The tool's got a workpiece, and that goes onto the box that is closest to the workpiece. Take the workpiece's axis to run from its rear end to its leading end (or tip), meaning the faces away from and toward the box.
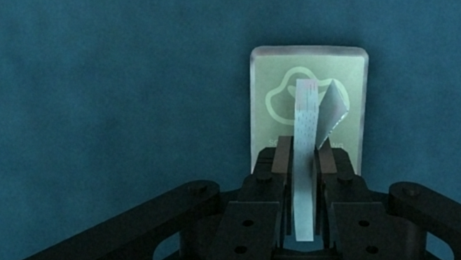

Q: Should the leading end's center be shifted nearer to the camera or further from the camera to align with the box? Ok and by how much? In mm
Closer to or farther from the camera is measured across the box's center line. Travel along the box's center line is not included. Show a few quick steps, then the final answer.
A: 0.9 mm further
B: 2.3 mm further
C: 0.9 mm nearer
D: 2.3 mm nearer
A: Leading end at (308, 150), box at (307, 132)
Gap along the axis ≈ 15.6 mm
Pushed straight on, it lands at (308, 137)
Its miss has a component of 4.6 px further from the camera
Scale that way ≈ 2.01 px/mm
Offset = 4.6 / 2.01 = 2.3 mm
So: D
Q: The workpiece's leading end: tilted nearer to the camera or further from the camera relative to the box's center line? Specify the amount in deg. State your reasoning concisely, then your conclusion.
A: If it were straight, the workpiece would be seen about 23° from end-on
It's seen about 45° from end-on
Its rear end leans 45 - 23 = 22° further from the camera, so its leading end points nearer to the camera
So: 22 degrees nearer
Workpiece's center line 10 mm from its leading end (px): (308, 167)
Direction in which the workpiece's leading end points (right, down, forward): [-0.02, -0.56, 0.83]
